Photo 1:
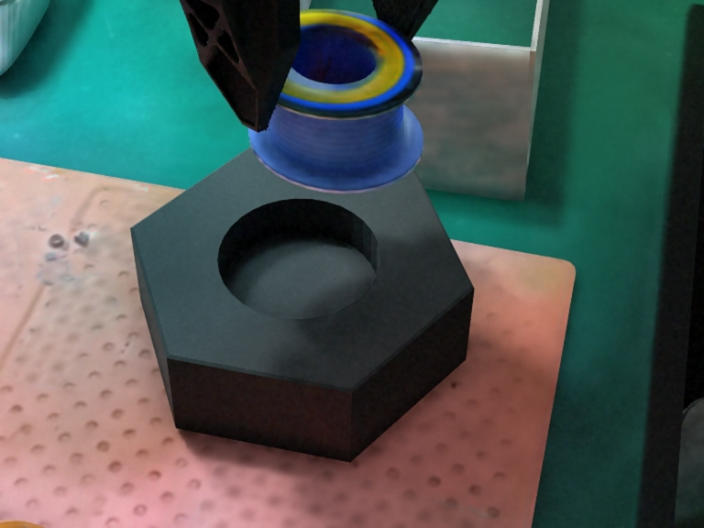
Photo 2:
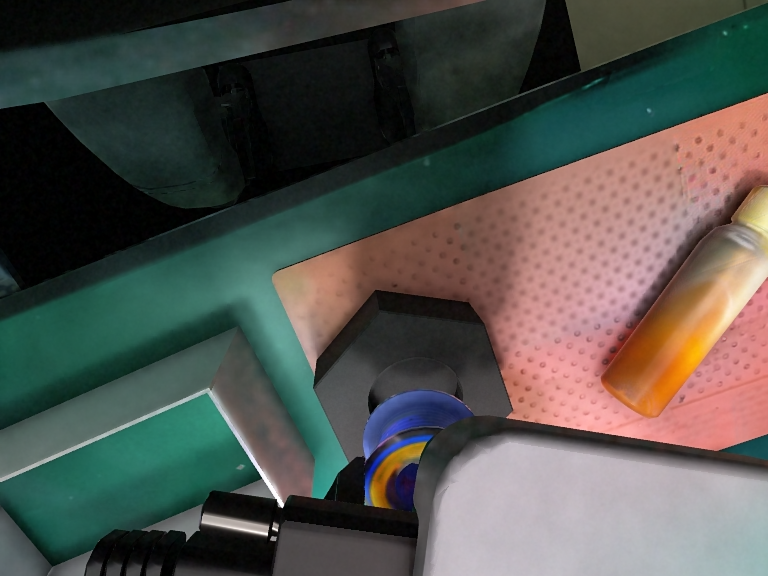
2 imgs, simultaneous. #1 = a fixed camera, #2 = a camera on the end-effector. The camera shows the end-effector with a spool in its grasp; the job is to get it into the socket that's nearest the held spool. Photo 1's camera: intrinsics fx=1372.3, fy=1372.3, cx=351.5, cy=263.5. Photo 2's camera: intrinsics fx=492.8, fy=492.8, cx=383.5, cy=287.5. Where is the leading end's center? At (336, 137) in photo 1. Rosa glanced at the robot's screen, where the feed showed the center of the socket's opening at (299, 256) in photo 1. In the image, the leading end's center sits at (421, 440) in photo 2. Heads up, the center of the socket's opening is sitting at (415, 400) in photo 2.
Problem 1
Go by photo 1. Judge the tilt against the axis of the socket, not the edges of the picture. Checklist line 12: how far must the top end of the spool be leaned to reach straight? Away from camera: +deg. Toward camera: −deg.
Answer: -5°
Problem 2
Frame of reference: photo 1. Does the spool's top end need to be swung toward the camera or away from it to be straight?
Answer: The top end needs to be swung toward the camera.
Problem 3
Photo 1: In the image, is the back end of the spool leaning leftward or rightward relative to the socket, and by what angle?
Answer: Rightward, 4°
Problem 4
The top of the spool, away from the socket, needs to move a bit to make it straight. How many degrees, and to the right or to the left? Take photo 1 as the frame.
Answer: 4° to the left
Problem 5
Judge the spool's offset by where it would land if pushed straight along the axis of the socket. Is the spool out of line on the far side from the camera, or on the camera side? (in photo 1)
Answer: On the camera side, 1.6 mm.
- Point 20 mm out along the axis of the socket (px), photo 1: (298, 202)
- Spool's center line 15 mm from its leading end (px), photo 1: (341, 86)
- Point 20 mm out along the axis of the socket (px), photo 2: (422, 424)
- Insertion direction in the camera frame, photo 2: [-0.08, -0.30, 0.95]
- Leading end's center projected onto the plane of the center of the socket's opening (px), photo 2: (407, 383)
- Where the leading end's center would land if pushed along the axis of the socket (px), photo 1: (335, 260)
